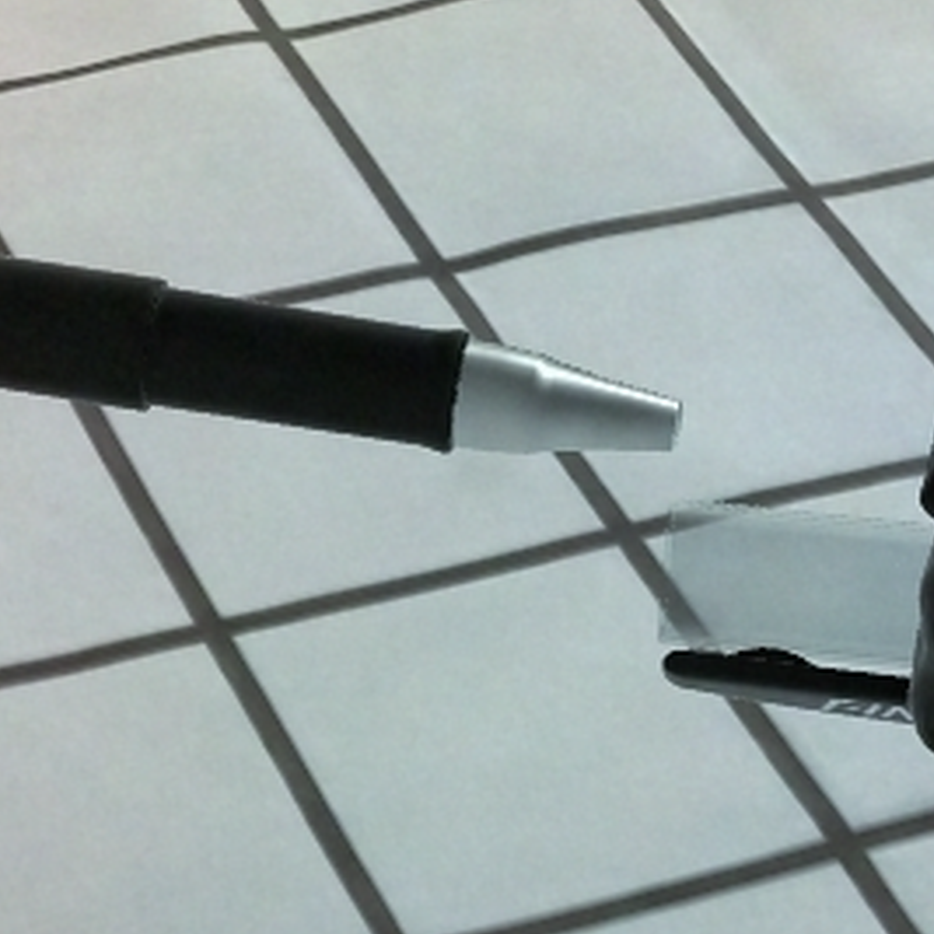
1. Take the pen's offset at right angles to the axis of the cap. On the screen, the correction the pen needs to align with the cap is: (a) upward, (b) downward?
(b) downward
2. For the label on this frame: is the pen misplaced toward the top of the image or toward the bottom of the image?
Top
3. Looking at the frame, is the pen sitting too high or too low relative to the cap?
Too high
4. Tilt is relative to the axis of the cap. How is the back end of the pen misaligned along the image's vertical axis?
Tilted up
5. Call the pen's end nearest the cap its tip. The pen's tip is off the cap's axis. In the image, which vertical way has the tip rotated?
Down
